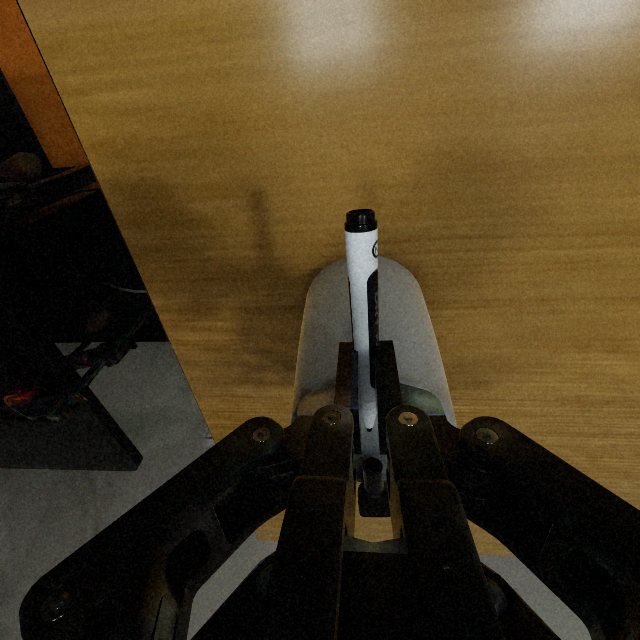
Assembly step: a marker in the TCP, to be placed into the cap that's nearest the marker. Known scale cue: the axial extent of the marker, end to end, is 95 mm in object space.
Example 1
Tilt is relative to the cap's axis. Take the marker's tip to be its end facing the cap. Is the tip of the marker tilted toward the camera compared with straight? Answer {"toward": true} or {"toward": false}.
{"toward": true}
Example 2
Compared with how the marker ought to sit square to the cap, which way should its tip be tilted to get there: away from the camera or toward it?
Away from the camera
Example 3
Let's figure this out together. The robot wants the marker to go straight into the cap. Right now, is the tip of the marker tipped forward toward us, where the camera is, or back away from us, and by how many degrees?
Forward toward us, 7.9 degrees.
